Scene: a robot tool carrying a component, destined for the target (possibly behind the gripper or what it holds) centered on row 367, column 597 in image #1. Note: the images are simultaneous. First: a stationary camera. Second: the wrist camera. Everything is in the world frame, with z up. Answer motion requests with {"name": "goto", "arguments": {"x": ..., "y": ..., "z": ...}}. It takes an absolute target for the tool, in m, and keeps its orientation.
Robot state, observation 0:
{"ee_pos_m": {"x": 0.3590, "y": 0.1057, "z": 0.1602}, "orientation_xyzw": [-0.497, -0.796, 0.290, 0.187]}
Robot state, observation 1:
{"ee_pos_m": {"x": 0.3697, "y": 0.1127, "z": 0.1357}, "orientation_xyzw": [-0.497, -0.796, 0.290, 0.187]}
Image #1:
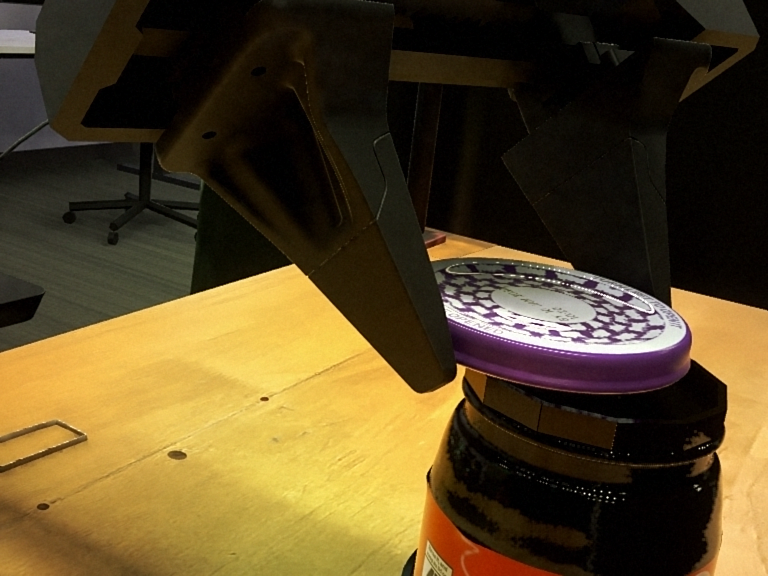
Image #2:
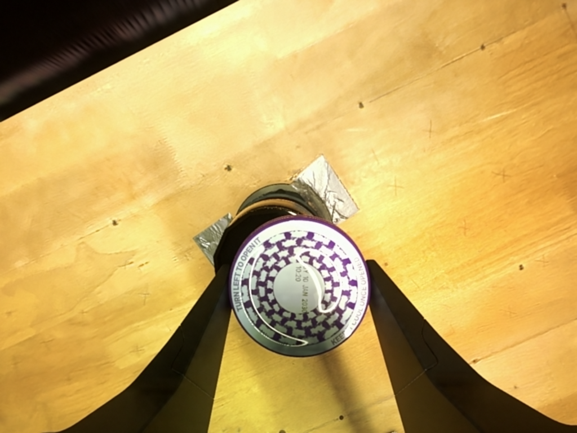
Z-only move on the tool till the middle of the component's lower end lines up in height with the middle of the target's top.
{"name": "goto", "arguments": {"x": 0.3697, "y": 0.1127, "z": 0.1273}}
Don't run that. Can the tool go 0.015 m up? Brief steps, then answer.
Now at {"x": 0.3697, "y": 0.1127, "z": 0.1357}
Move by {"x": 0.0000, "y": 0.0000, "z": 0.0150}
x: 0.3697 + 0.0000 = 0.3697
y: 0.1127 + 0.0000 = 0.1127
z: 0.1357 + 0.0150 = 0.1507
Answer: {"name": "goto", "arguments": {"x": 0.3697, "y": 0.1127, "z": 0.1507}}
